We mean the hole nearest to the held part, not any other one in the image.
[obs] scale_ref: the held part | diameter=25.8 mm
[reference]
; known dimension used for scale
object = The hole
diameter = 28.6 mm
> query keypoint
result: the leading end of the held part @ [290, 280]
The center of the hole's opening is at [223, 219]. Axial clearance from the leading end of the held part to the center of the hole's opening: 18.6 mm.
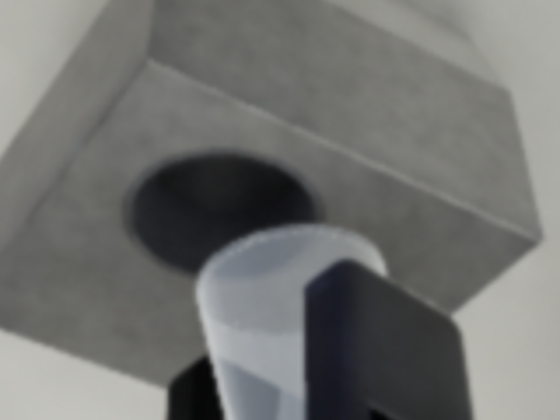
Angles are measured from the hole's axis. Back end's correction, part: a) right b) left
b
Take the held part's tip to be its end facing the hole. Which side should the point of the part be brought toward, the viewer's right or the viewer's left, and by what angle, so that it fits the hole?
The viewer's right, 7°
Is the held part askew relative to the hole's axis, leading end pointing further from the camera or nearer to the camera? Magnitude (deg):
5° nearer
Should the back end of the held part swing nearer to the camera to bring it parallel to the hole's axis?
Yes
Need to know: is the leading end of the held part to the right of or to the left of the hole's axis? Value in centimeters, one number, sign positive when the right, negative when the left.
0.98
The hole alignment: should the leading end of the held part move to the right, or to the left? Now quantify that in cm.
0.98 cm left
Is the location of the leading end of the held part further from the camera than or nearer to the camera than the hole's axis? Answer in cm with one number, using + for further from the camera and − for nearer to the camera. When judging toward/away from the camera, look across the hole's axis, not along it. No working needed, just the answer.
-0.94
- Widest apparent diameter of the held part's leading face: 190 px
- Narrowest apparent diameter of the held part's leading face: 104 px
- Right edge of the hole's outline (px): [316, 221]
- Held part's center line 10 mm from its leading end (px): [300, 346]
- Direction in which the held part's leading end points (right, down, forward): [-0.09, -0.70, 0.71]
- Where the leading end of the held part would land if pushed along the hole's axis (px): [289, 179]
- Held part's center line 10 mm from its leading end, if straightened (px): [291, 343]
